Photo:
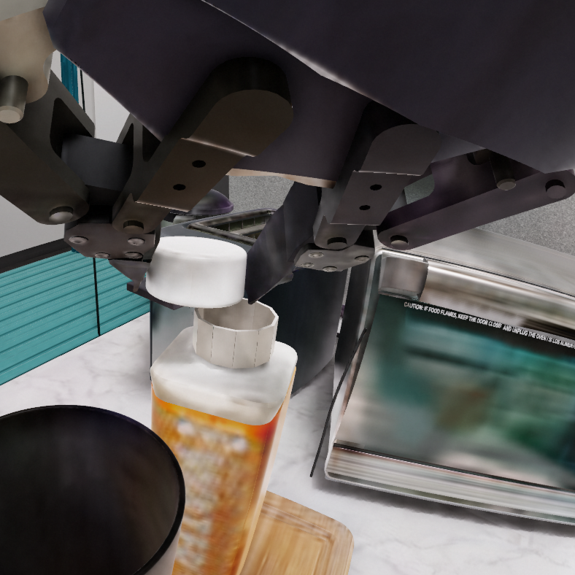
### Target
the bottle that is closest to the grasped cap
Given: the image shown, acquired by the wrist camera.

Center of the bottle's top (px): (236, 312)
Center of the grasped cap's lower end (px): (194, 292)
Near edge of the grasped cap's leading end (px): (191, 308)
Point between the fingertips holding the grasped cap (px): (193, 275)
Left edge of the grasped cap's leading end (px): (145, 287)
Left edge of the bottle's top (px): (194, 309)
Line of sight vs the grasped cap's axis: 73°
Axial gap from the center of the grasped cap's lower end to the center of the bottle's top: 8 mm
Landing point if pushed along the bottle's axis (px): (193, 309)
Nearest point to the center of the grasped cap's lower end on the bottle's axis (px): (238, 295)

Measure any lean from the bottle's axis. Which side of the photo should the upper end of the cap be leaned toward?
The left.

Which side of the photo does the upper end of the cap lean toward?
The right.

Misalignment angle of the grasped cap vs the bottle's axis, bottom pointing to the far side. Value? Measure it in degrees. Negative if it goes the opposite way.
-5

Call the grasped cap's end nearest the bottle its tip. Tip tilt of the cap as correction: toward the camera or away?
As correction, the tip should be tilted 5° away from the camera.

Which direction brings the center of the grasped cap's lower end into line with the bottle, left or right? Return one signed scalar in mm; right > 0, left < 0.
+19

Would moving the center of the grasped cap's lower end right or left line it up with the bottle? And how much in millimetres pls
19 mm right
